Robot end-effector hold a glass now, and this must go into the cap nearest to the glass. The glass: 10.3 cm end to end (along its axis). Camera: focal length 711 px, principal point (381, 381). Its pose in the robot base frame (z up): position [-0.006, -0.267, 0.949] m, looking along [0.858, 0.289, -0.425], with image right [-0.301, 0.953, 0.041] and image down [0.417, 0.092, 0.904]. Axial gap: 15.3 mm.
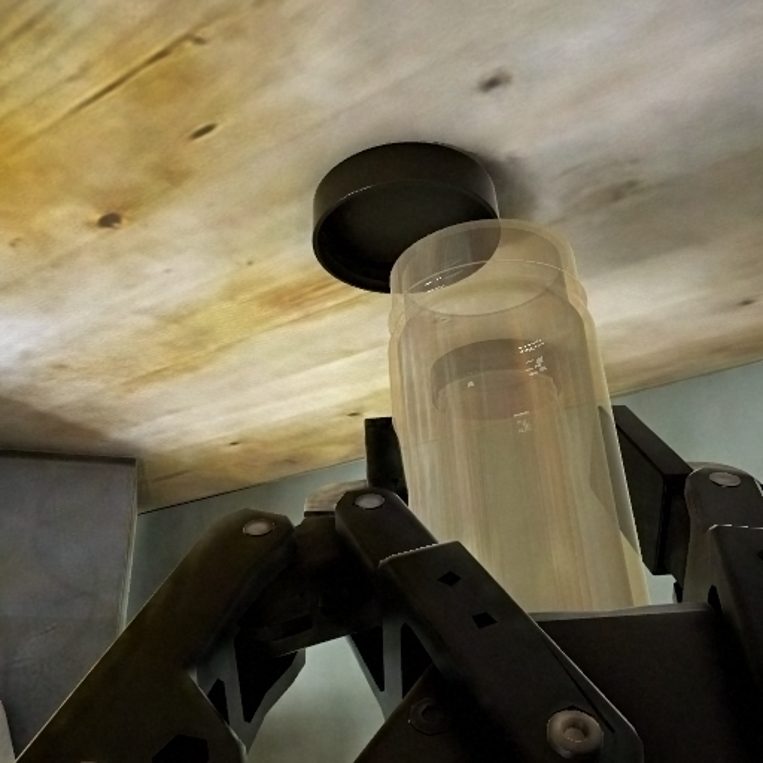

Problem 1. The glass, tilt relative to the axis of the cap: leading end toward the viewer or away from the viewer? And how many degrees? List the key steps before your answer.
Leading end at (480, 274)
50 mm back along its center line: (506, 471)
If it were straight, that would be at (504, 470)
The difference has a component of 1.1 px away from the viewer
At about 1.41 px/mm, that's 1.1 / 1.41 = 0.8 mm
Its rear end leans asin(0.8 / 50) = 1° that way, so its leading end points toward the viewer
Final answer: 1° toward
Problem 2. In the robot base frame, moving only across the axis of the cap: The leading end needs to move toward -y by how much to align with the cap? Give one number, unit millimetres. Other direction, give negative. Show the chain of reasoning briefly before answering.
Move to the right ≈ -17.9 mm, along [-0.42, 0.91, 0.00]
Move away from the viewer ≈ 5.0 mm, along [0.91, 0.42, 0.00]
y: -17.9 × 0.91 + 5.0 × 0.42 = -14.2 mm
Final answer: 14.2
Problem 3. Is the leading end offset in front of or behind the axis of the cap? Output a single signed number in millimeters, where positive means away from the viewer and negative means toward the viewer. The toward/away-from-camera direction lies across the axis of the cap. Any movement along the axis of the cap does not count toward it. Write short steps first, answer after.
Leading end at (480, 274), cap at (406, 244)
Gap along the axis ≈ 15.3 mm
Pushed straight in, it lands at (474, 224)
Its miss has a component of 11.8 px toward the viewer
Scale that way ≈ 2.34 px/mm
Offset = 11.8 / 2.34 = 5.0 mm
Final answer: -5.0
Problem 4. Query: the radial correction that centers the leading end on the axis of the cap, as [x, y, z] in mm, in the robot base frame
[12.1, -14.1, 0.0]
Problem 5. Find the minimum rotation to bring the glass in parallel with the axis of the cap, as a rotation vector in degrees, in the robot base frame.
[1, -1, 0]
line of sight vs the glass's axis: 58°
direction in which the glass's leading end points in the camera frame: [-0.05, -0.91, 0.41]
